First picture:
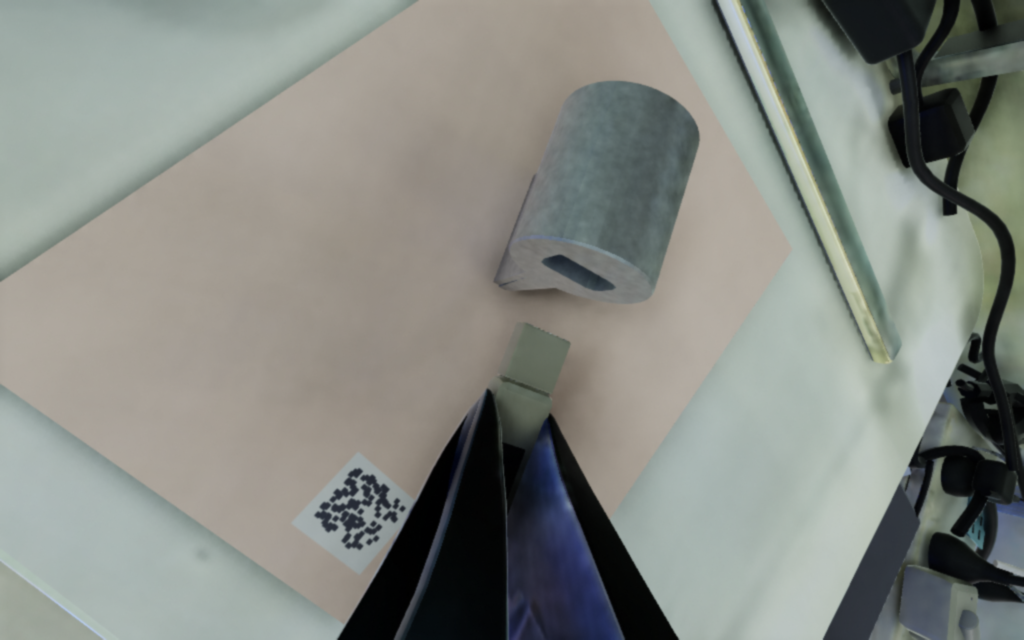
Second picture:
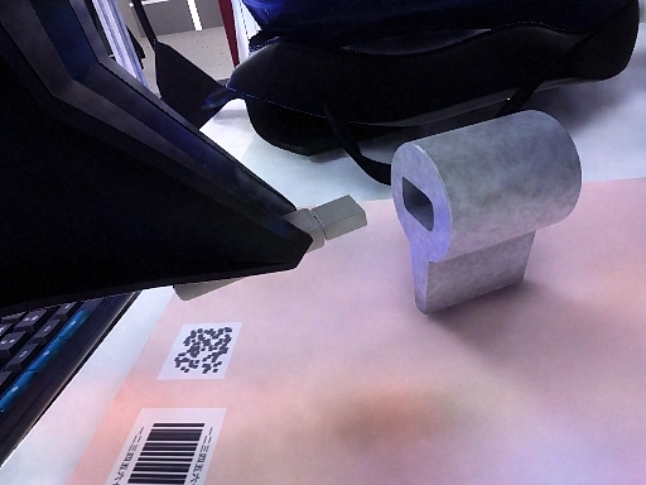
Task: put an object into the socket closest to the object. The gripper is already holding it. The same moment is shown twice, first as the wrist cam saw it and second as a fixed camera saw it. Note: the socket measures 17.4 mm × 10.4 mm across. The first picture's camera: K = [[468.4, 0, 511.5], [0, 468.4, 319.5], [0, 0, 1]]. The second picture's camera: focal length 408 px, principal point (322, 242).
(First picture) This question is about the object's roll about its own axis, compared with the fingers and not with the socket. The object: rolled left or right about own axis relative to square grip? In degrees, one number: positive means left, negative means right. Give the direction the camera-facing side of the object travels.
-1
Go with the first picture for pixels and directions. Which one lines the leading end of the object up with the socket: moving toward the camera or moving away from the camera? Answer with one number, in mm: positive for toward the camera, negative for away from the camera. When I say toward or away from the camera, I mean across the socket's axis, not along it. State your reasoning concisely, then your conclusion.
The first picture: leading end at (544, 331), socket at (578, 274)
The second picture: leading end at (358, 208), socket at (417, 204)
Let g be the gap along the axis, d the offset away from the first picture's camera, and s the offset to the right in the first picture
s ≈ -3.0 mm
In the first picture it looks 13.7 mm out along the axis: 0.95 g + 0.32 d = 13.7
In the second picture it looks -3.4 mm across the axis (down is positive): 1.0 d + 0.06 s = -3.4
Solving: g = 15.5 mm, d = -3.2 mm
So: -3.2
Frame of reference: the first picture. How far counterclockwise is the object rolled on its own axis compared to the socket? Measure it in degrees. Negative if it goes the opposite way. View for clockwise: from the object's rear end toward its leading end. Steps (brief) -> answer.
Across its leading end, its midline runs from (520, 321) to (567, 341)
Matched to the socket, that would run from (521, 321) to (566, 341)
So it's rolled about 2° counterclockwise
So: 2
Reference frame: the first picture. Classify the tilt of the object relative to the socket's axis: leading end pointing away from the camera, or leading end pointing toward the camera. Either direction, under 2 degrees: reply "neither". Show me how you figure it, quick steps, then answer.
If it were straight, the object would be seen about 79° from end-on
It's seen about 84° from end-on
Its rear end leans 84 - 79 = 5° away from the camera, so its leading end points toward the camera
So: Toward
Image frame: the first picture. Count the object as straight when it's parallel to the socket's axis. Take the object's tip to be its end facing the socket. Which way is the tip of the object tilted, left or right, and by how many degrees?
Right, 2 degrees
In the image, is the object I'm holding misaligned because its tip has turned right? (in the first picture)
Yes
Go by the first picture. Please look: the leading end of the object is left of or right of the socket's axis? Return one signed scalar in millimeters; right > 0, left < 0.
-3.0
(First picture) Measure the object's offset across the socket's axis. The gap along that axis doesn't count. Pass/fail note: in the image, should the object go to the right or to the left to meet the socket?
To the right
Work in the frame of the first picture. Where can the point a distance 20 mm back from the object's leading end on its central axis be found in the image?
(510, 420)
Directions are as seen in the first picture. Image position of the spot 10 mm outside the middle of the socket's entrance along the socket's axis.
(564, 315)
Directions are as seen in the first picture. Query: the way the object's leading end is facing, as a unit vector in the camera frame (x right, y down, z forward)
[0.36, -0.93, 0.10]
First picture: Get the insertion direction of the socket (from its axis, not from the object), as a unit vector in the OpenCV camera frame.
[0.34, -0.92, 0.19]
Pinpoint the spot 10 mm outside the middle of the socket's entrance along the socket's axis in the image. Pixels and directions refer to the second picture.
(383, 214)
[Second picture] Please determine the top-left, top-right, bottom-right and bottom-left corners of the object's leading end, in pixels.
(348, 193), (365, 210), (368, 225), (352, 207)
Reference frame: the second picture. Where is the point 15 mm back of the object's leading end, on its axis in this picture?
(307, 228)
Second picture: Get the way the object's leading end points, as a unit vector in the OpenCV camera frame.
[0.92, -0.37, 0.14]
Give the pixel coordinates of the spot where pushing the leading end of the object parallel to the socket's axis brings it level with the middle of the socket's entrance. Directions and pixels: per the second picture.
(409, 193)
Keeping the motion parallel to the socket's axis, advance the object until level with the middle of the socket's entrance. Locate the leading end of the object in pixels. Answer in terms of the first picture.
(567, 265)
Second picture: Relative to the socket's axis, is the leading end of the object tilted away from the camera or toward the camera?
Toward
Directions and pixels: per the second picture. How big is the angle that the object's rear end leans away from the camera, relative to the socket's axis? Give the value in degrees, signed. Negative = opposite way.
2
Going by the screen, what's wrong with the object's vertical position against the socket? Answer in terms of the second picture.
It's high
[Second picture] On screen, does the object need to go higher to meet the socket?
No
